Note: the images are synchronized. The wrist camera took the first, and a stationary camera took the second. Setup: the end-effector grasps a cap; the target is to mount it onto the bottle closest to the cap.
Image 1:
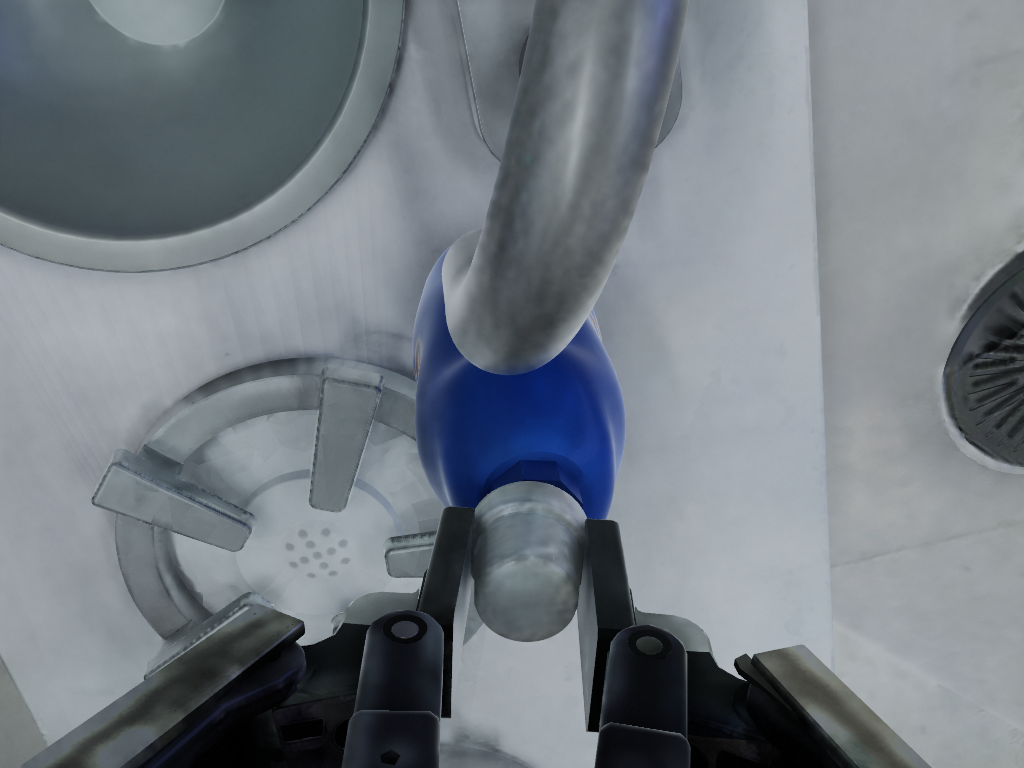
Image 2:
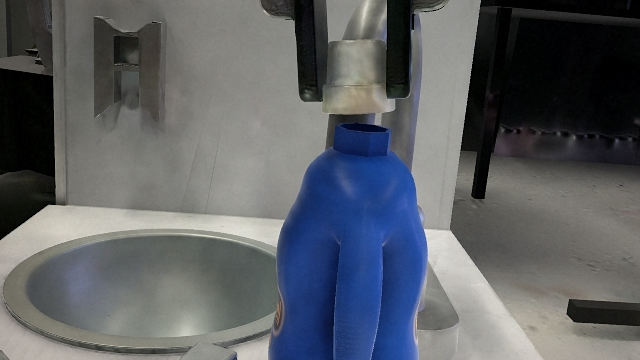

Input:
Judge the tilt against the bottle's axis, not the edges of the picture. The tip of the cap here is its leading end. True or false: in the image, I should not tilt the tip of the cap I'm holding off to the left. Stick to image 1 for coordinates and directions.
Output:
False

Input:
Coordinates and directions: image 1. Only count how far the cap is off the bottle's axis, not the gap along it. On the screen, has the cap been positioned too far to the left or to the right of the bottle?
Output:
It has been positioned too far to the left.

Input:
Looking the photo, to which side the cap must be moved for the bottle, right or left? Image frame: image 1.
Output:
Right

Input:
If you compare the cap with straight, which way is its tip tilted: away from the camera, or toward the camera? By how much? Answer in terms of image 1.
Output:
Away from the camera, 2 degrees

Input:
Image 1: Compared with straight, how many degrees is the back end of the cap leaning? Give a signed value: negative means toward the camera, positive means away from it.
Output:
-2°
